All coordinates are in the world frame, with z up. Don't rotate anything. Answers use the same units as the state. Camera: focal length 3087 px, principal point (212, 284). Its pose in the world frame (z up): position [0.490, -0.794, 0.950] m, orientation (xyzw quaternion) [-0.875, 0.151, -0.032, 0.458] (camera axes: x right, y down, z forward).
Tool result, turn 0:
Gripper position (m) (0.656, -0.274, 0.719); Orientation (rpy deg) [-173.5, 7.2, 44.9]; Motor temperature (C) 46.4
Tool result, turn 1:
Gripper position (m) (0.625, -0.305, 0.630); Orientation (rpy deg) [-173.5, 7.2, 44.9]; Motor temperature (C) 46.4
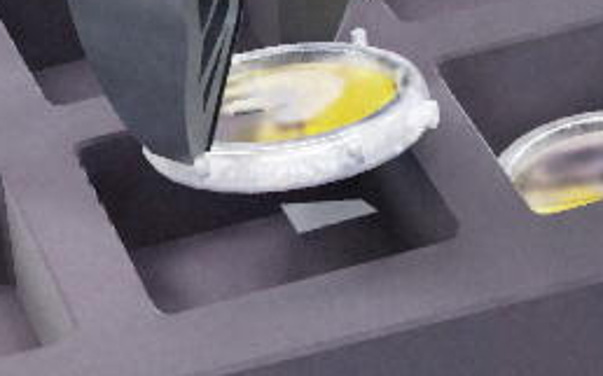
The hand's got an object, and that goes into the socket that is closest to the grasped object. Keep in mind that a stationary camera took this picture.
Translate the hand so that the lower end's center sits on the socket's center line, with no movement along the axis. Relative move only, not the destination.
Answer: (-0.007, -0.005, 0.000)
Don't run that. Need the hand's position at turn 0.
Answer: (0.656, -0.274, 0.719)
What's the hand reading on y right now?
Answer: -0.305
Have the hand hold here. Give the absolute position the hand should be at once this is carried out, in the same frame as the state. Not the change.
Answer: (0.625, -0.305, 0.630)
